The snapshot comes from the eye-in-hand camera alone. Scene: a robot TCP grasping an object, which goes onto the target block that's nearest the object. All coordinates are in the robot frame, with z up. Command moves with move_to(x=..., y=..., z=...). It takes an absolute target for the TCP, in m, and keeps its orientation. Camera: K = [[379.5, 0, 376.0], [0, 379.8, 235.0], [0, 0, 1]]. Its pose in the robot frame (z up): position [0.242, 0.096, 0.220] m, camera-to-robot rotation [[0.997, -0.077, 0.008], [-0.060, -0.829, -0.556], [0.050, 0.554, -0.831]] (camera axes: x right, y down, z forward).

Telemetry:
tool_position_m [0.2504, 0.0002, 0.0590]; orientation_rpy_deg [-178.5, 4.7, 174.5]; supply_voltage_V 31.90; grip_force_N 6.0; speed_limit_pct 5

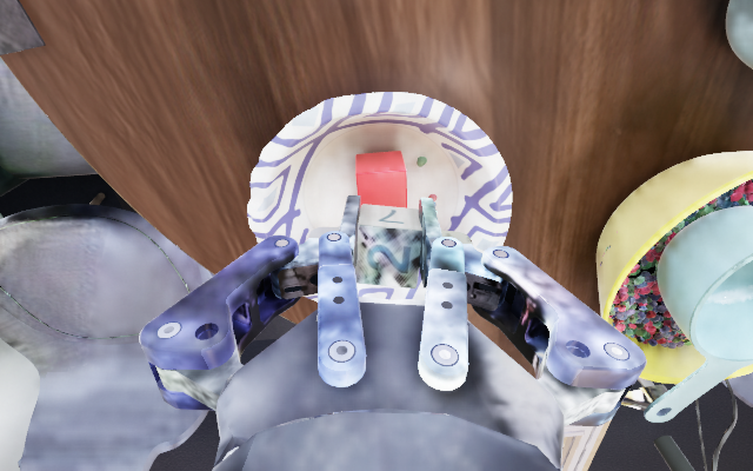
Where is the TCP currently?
[0.2504, 0.0002, 0.0590]
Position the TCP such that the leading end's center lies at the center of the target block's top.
move_to(x=0.2495, y=-0.0048, z=0.0359)
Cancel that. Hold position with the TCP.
move_to(x=0.2504, y=0.0002, z=0.0590)
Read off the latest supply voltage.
31.90 V
